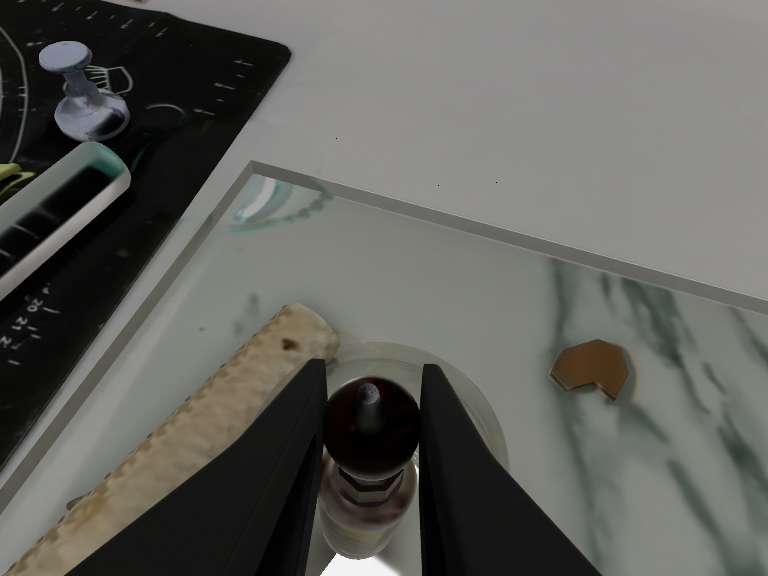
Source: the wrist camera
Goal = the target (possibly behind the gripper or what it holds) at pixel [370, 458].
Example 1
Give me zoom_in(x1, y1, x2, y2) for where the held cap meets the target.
zoom_in(160, 236, 500, 576)
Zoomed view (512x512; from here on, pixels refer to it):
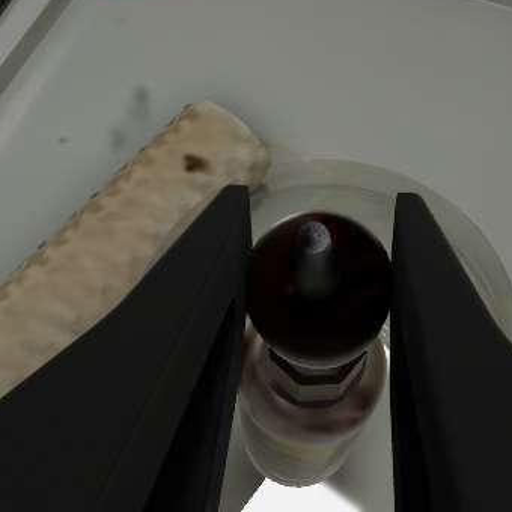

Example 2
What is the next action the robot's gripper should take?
Swing the held cap's tail end 2 degrees right and 11 degrees to the far side, pivoting on its lower end. Move the held cap 4.0 mm to the near side. Then push it straight on.

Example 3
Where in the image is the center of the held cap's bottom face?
(320, 298)

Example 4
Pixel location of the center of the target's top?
(317, 334)

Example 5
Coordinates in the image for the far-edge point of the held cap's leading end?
(330, 231)

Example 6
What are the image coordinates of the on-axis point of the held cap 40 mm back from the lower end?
(313, 241)

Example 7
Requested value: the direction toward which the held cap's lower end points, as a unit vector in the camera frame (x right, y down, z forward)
[0.00, 0.40, 0.92]

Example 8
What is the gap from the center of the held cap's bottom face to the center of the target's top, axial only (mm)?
5.0 mm

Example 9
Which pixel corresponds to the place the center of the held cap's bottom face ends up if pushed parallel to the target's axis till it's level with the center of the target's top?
(318, 308)
